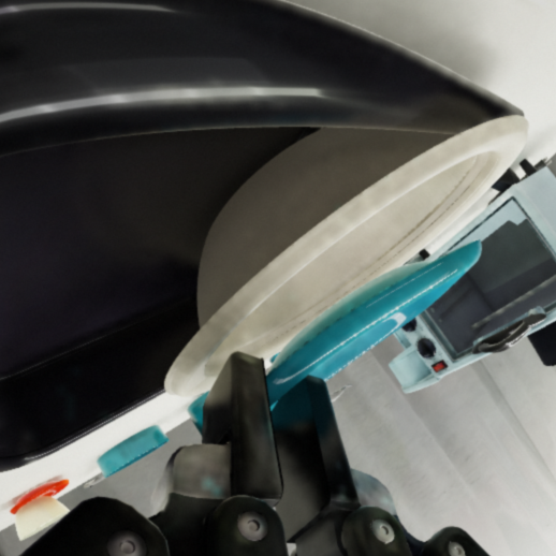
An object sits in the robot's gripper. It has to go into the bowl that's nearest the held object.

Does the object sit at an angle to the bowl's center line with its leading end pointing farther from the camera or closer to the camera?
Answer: farther
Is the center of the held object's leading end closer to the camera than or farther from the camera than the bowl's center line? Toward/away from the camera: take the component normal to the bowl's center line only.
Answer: closer
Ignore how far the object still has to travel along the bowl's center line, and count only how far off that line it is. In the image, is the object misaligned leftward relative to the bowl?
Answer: Yes
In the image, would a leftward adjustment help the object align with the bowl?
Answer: No
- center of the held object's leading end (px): (342, 318)
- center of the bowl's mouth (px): (362, 275)
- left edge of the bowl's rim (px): (216, 382)
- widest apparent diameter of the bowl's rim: 389 px
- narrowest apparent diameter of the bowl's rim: 55 px
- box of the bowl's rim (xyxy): [199, 145, 511, 385]
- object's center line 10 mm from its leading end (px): (359, 342)
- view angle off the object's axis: 81°
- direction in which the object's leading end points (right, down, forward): [-0.57, -0.78, 0.26]
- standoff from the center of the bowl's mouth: 8.9 mm
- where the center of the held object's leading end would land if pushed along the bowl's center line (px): (326, 297)
